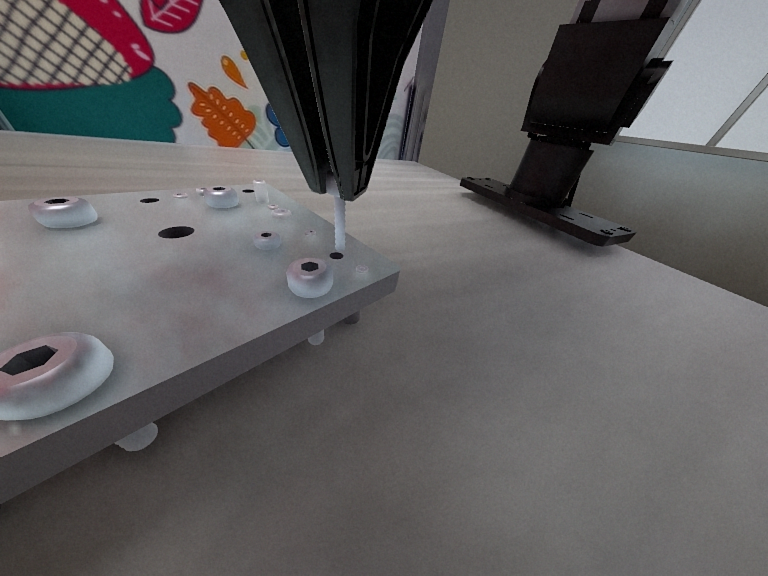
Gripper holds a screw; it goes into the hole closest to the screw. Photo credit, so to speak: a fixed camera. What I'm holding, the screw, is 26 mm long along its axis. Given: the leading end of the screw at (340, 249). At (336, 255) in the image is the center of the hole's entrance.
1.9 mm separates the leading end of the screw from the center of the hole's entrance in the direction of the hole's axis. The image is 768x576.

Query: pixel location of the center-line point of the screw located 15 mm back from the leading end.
(339, 207)
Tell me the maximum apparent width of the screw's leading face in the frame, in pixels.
10 px
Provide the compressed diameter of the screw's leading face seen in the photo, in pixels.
5 px
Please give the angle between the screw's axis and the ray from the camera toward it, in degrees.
62°
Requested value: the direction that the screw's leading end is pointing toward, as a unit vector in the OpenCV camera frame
[-0.11, 0.79, 0.60]
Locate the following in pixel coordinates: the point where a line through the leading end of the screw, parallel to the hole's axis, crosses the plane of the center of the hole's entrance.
(340, 253)
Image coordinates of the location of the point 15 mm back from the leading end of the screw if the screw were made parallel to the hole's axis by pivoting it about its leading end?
(340, 207)
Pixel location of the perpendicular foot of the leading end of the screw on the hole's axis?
(336, 251)
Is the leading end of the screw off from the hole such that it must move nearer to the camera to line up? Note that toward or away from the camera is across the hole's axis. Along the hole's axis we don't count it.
yes
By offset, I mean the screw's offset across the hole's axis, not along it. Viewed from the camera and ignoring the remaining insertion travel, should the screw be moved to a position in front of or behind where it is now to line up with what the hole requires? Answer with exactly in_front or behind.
in_front
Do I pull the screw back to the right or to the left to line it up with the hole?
left
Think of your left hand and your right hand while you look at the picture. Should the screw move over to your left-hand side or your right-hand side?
It should move over to the left-hand side.
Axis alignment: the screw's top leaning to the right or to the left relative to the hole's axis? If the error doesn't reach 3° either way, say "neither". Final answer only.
neither
